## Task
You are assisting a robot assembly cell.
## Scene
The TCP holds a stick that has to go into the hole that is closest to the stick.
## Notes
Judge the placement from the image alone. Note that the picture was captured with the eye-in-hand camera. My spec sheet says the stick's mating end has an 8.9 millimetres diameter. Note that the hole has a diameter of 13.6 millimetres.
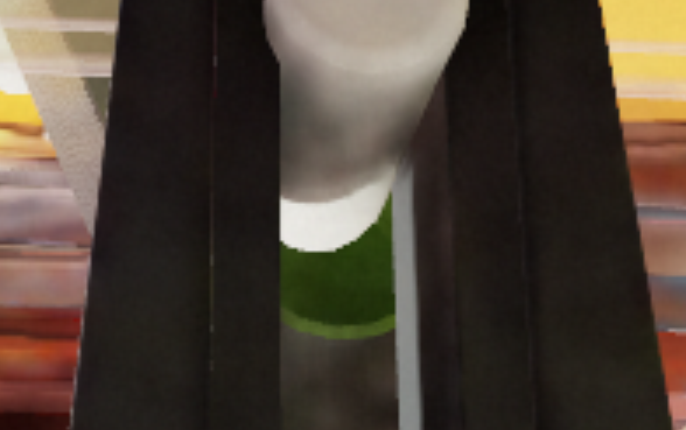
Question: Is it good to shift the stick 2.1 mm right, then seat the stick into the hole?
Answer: Yes. It's already straight, so go ahead.
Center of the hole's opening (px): (341, 217)
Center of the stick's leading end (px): (314, 187)
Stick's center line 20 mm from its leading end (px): (342, 87)
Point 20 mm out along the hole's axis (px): (373, 125)
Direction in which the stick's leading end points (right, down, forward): [0.01, 0.35, 0.94]
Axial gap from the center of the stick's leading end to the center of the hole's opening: 5.3 mm
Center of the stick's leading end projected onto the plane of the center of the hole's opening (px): (308, 209)
